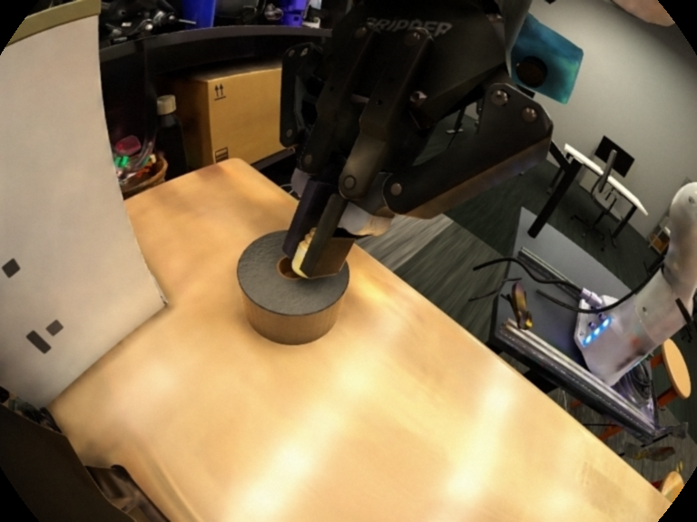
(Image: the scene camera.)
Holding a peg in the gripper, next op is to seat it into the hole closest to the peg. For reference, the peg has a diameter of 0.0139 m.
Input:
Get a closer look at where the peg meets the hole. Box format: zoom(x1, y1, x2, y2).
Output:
zoom(240, 220, 350, 330)
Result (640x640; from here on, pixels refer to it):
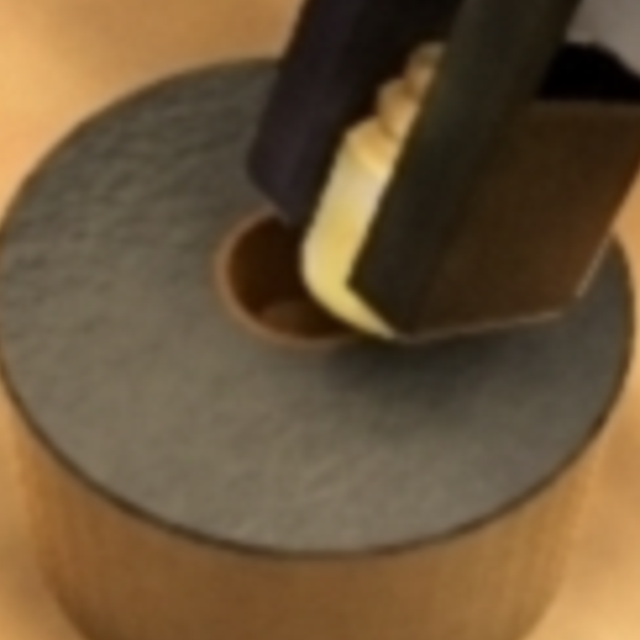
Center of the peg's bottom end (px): [377, 292]
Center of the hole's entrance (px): [312, 271]
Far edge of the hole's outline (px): [319, 208]
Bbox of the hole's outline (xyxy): [226, 208, 397, 338]
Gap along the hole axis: 0.0049 m
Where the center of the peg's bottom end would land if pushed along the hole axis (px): [373, 331]
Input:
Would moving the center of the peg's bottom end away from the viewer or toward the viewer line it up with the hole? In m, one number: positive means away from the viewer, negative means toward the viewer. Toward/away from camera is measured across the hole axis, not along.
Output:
0.0060
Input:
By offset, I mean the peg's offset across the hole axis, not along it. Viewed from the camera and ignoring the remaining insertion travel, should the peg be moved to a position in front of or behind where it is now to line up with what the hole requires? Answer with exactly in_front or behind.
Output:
behind
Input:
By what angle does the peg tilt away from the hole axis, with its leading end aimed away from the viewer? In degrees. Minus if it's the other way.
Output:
-18
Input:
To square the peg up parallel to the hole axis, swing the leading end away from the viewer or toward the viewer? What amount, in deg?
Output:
Away, 18°
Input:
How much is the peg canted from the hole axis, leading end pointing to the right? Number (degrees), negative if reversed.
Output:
-14
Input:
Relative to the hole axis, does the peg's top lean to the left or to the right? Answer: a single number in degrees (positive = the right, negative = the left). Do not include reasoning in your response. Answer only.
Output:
14
